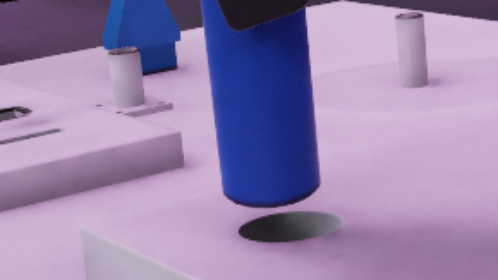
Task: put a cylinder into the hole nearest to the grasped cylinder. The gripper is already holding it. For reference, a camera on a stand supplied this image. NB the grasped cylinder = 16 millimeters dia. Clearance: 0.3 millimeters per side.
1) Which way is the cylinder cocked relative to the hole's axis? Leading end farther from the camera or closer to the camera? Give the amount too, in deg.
Farther, 9.7 degrees
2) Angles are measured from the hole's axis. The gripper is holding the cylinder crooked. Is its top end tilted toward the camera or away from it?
toward
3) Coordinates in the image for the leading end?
(271, 187)
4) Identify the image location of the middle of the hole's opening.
(290, 225)
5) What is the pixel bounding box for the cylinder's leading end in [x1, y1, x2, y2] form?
[222, 167, 320, 209]
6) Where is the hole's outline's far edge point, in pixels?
(289, 210)
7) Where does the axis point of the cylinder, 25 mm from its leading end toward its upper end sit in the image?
(257, 42)
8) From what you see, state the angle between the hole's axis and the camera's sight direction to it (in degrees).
73.3 degrees
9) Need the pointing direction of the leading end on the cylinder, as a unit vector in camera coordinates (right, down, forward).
[0.08, 0.91, 0.40]
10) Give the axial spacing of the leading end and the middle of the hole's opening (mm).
7.4 mm
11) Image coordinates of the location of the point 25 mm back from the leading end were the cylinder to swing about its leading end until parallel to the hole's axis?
(256, 35)
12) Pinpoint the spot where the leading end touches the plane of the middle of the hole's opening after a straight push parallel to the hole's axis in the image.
(276, 231)
